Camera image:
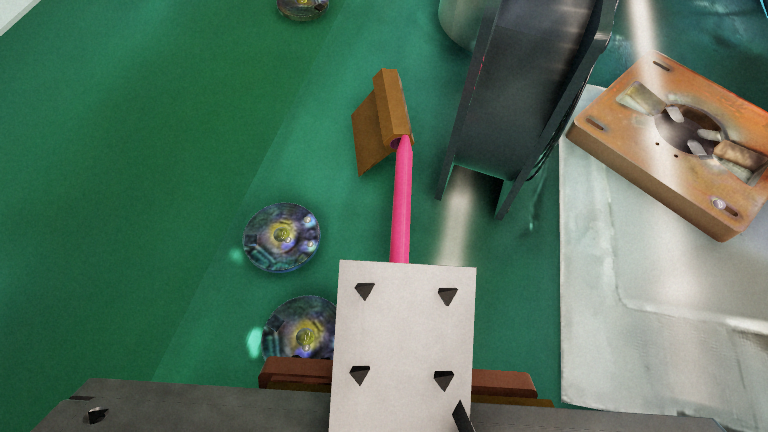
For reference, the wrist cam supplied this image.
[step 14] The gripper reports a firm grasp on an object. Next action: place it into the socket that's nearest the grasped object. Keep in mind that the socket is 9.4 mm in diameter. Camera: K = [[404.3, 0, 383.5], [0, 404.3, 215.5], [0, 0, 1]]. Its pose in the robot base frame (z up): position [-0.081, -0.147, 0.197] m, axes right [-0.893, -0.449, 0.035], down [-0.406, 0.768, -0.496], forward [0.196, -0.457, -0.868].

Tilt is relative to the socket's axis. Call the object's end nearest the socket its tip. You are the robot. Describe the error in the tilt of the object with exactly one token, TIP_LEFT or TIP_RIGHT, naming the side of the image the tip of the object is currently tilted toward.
TIP_RIGHT

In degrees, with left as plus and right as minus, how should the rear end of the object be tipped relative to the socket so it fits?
-10.2°

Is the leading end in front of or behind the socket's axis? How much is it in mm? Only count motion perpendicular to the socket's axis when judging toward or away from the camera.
5.1 mm in front

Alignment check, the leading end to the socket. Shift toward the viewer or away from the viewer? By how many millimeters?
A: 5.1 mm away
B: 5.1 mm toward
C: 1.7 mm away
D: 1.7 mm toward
A

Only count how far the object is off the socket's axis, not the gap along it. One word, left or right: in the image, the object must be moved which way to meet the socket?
left

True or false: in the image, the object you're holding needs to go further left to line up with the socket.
True

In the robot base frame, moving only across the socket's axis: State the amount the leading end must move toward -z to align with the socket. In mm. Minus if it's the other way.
5.7

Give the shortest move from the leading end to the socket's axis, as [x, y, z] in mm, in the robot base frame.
[2.3, 1.6, -5.7]

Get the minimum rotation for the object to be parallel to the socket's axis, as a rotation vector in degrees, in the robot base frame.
[-4, -3, 11]

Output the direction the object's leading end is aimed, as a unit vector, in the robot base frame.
[0.39, -0.92, -0.09]

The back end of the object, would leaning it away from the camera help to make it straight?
Yes

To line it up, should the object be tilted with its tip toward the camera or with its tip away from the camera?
Tilt it 7.3° with its tip toward the camera.

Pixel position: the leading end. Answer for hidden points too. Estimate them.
[405, 137]

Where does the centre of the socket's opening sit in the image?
[398, 143]

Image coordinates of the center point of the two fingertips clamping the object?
[395, 301]

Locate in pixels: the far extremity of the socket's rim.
[400, 148]

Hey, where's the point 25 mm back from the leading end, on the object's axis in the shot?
[403, 173]

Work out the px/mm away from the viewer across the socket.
1.2

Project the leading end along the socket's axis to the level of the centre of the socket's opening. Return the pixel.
[404, 136]
